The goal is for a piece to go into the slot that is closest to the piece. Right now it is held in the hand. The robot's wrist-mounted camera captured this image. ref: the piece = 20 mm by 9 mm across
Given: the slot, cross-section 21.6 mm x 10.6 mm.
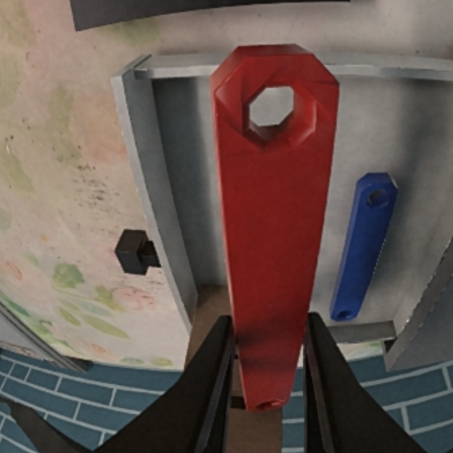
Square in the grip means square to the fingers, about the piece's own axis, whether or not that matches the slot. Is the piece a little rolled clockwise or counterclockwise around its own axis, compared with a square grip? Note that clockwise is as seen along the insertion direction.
Counterclockwise

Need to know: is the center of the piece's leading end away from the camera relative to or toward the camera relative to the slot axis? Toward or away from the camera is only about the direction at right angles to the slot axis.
Toward

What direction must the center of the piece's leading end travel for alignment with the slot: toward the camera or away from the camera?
Away

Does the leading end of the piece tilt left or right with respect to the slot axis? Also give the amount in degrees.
Left, 1°

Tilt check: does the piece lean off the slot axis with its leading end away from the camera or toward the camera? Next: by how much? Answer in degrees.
Toward, 2°

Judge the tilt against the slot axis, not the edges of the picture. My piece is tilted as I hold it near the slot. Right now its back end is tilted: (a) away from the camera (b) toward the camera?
a

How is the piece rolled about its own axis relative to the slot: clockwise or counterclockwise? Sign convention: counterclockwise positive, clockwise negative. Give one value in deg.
15
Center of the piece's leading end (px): (266, 402)
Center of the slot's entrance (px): (245, 400)
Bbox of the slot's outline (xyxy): [223, 389, 266, 410]
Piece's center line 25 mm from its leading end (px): (266, 386)

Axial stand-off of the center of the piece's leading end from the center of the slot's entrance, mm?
Can't tell exactly from this far: probably 0 to 15 mm. A closer look would help.
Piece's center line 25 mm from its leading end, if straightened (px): (265, 388)
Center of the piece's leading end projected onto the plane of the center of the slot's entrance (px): (266, 405)
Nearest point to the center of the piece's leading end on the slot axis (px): (244, 396)
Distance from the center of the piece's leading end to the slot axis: 11 mm
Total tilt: 2°
